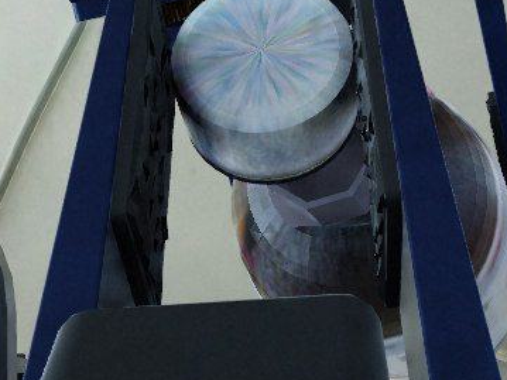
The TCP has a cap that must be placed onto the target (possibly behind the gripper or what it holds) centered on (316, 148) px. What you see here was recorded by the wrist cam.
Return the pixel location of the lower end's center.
(271, 105)
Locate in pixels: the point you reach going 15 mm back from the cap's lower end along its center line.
(262, 60)
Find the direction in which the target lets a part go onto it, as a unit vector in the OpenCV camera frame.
[0.28, 0.37, 0.88]
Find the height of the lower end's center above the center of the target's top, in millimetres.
33.8 mm
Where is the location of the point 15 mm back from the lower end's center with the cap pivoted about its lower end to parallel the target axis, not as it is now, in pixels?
(245, 74)
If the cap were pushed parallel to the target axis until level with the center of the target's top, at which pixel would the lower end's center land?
(316, 160)
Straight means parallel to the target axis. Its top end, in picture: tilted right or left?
right
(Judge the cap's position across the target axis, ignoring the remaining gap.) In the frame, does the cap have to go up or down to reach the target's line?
It has to go up in the frame.
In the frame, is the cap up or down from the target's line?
It's down from the line in the frame.
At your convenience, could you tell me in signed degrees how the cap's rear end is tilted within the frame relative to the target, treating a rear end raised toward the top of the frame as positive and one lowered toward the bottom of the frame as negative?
+9°
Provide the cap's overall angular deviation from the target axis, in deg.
14°
